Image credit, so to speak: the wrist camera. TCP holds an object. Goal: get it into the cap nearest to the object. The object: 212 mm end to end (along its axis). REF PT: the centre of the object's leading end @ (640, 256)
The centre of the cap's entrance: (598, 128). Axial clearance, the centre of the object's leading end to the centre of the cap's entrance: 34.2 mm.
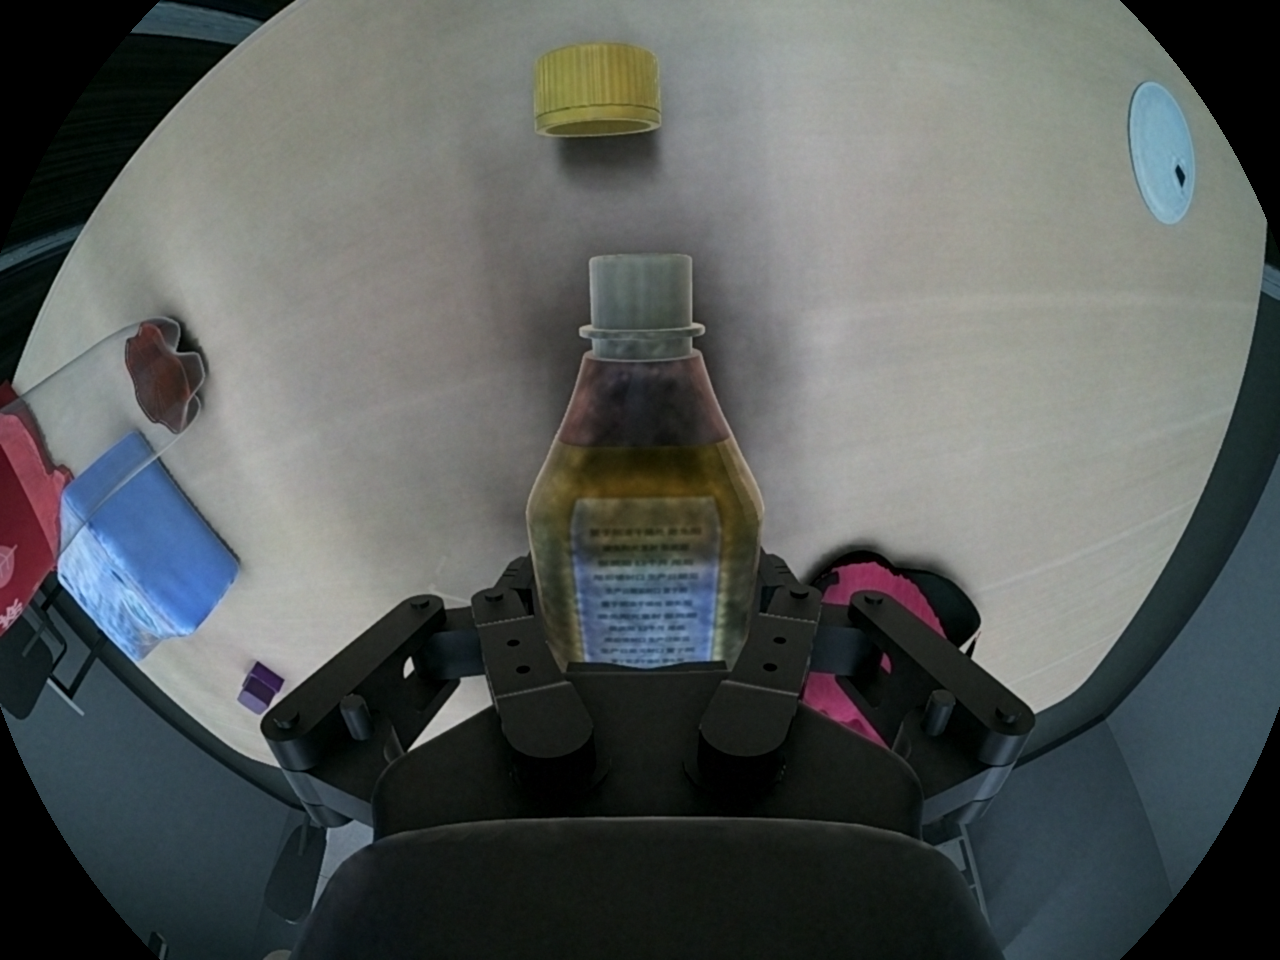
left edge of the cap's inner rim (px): (545, 132)
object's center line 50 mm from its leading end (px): (644, 442)
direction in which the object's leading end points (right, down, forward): [-0.02, -0.91, -0.41]
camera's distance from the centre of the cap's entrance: 12.5 cm
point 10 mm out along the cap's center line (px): (599, 165)
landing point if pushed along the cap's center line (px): (636, 124)

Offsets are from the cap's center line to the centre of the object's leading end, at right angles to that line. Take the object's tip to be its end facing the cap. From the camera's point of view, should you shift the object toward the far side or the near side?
The far side

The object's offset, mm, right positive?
9.2 mm

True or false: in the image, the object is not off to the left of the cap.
True

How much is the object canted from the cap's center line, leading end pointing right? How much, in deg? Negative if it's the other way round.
0.7

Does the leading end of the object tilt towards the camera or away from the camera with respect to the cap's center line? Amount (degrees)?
away, 10.6°

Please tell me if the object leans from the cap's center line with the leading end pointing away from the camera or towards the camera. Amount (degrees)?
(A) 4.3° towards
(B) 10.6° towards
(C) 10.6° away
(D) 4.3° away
C
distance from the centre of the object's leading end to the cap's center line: 9.7 mm
